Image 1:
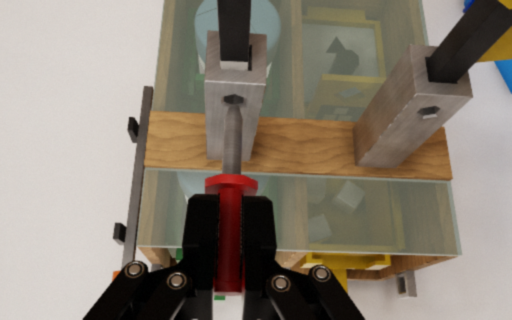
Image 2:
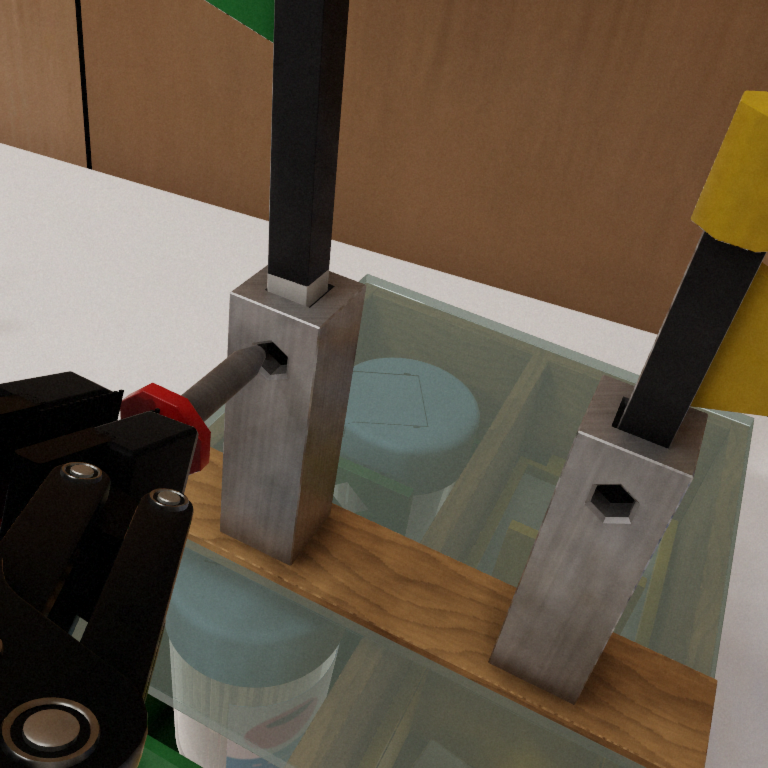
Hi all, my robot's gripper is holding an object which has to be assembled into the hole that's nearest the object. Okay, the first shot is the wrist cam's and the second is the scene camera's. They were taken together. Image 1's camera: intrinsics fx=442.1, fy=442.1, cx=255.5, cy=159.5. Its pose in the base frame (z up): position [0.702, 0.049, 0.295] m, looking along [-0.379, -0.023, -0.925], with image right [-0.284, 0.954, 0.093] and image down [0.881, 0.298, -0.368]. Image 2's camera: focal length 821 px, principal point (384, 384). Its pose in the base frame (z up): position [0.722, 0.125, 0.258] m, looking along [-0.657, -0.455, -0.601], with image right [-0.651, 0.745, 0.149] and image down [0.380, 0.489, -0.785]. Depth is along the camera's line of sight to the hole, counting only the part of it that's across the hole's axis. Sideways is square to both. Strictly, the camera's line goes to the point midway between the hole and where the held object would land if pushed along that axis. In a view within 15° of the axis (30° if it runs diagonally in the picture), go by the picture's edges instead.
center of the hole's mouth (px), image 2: (269, 360)
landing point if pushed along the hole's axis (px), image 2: (271, 341)
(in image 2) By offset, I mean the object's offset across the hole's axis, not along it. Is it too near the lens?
Yes
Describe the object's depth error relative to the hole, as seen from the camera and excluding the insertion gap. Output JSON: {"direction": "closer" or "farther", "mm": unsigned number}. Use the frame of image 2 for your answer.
{"direction": "closer", "mm": 3.9}
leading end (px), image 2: (259, 352)
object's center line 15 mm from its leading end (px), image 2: (213, 391)
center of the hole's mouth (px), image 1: (233, 101)
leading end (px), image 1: (234, 106)
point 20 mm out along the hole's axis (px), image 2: (210, 413)
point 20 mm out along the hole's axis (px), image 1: (231, 154)
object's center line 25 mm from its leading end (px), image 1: (231, 176)
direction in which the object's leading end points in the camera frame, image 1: [0.02, -0.92, 0.38]
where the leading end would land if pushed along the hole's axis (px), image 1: (234, 94)
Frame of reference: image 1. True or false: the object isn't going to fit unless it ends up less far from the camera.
False
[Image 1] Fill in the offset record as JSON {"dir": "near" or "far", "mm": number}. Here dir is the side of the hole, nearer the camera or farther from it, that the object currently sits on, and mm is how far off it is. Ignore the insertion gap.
{"dir": "near", "mm": 4.7}
